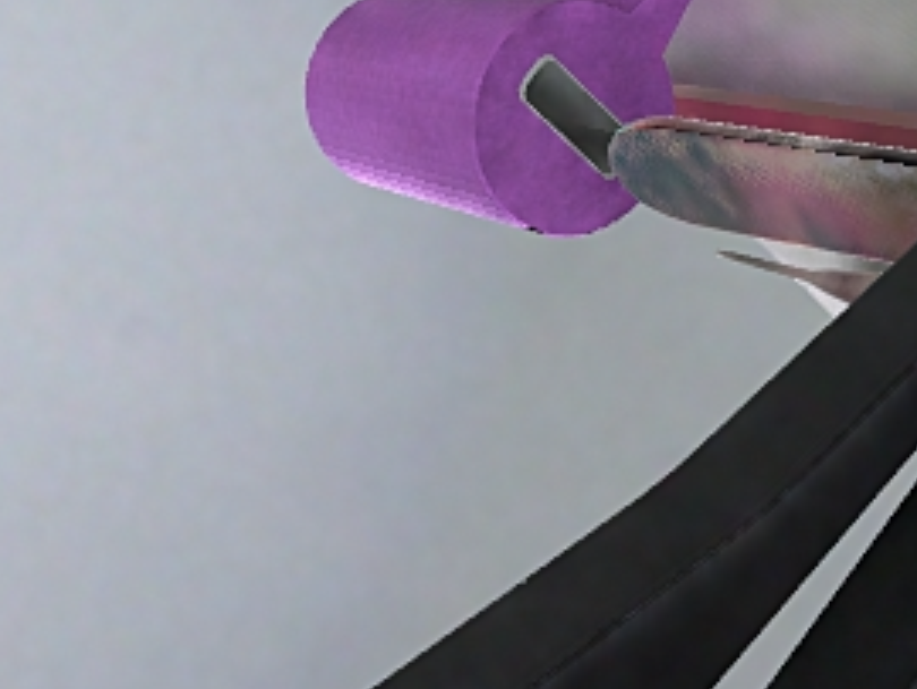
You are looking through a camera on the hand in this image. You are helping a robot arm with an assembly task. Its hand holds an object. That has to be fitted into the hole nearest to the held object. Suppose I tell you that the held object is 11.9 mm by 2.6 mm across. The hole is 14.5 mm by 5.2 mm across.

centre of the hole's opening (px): (579, 118)
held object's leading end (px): (616, 160)
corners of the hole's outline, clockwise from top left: (548, 55), (635, 140), (609, 179), (519, 94)
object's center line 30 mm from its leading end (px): (833, 196)
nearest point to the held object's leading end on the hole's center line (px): (591, 120)
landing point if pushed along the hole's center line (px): (603, 158)
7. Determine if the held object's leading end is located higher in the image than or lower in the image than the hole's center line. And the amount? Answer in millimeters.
lower, 3.7 mm
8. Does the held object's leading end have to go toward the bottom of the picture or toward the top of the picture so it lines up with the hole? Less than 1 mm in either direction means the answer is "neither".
up
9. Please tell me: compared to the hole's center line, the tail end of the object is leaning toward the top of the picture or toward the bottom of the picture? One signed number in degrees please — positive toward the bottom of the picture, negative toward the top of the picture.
-1
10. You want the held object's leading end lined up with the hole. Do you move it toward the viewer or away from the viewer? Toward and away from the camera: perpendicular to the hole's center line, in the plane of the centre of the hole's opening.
toward
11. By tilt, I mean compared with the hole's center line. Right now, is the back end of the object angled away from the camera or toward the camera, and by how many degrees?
Away from the camera, 7 degrees
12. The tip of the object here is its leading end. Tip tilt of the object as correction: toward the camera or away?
As correction, the tip should be tilted 7° away from the camera.
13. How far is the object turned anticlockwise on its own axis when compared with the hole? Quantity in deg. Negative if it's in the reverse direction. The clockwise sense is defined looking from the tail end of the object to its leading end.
-23
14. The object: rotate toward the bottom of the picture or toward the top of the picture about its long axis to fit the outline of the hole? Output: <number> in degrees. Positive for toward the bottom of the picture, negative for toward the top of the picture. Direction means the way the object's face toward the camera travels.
23
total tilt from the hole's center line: 7°
